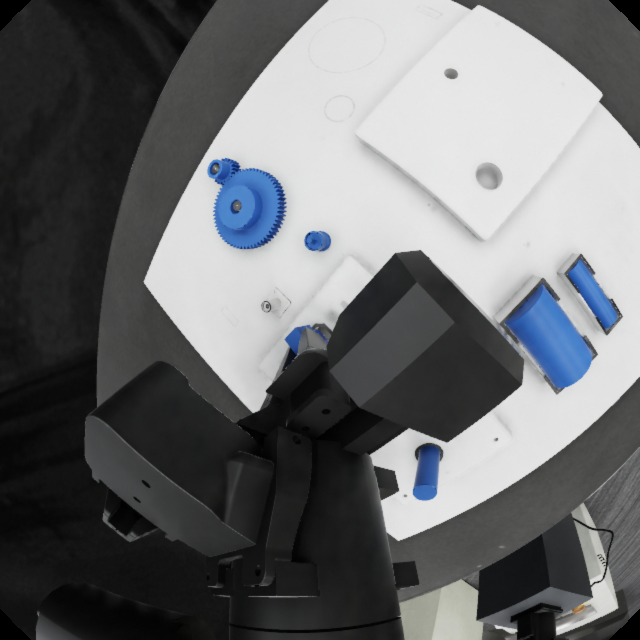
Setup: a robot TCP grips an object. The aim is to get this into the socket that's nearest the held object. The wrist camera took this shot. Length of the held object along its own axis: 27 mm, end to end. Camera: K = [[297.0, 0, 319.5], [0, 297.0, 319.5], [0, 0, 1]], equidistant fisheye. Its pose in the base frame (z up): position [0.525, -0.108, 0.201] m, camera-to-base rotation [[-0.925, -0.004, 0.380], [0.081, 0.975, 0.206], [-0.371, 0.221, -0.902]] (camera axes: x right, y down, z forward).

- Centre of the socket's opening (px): [324, 337]
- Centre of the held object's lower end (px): [321, 340]
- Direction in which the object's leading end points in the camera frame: [0.50, -0.09, 0.86]
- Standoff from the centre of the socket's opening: 3.5 mm
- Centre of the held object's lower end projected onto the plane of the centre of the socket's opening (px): [322, 338]
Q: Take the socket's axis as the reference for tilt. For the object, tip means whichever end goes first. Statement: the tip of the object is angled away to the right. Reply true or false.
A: true
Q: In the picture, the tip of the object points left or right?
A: right
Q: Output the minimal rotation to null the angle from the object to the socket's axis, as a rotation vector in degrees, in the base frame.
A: [-7, -8, 0]
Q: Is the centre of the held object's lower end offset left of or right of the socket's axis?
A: Left
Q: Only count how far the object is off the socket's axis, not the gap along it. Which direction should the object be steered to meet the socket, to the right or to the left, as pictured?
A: It should be steered to the right.
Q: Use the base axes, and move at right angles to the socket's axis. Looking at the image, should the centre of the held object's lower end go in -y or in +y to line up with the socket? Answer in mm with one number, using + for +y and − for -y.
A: -0.9
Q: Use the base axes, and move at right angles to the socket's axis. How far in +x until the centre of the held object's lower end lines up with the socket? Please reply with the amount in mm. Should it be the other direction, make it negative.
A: -1.6
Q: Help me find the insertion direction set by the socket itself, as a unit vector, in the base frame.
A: [0.00, 0.00, -1.00]
